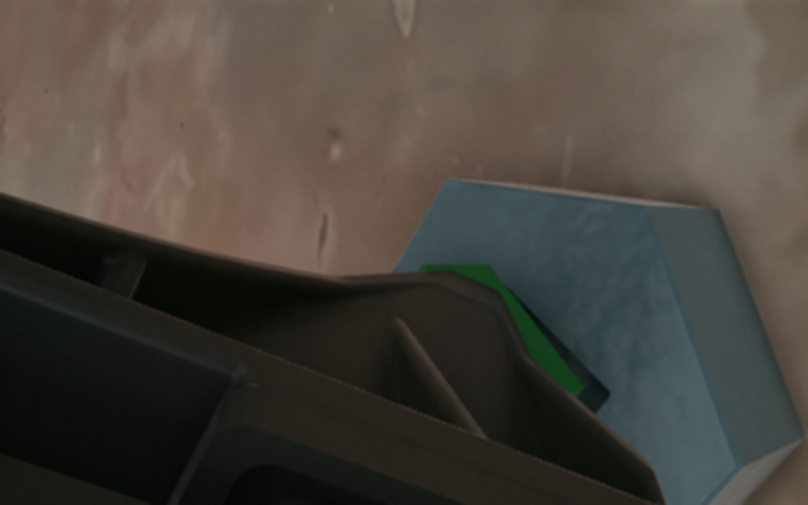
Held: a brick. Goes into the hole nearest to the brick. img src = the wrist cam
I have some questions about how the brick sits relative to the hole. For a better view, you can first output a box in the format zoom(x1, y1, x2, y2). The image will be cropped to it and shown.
zoom(280, 25, 760, 505)
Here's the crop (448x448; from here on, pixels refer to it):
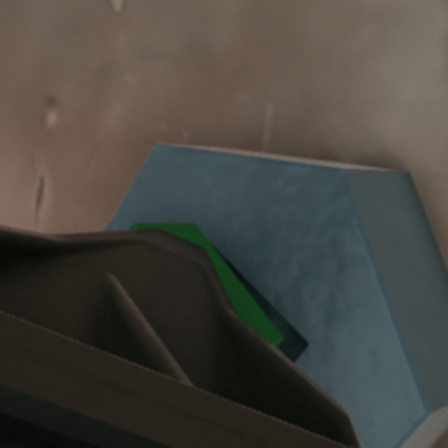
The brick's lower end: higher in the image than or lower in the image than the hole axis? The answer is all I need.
higher
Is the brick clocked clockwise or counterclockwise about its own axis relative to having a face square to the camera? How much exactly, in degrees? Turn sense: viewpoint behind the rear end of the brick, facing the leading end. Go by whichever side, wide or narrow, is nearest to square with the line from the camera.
33° counterclockwise
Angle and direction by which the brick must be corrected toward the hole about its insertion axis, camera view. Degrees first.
6° counterclockwise
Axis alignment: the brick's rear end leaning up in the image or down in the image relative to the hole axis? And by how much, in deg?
1° up
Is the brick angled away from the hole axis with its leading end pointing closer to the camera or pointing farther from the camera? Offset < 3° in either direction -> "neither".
neither
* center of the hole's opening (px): [215, 343]
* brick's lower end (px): [193, 327]
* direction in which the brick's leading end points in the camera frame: [0.70, 0.00, 0.72]
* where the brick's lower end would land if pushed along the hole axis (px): [213, 323]
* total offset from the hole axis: 4 mm
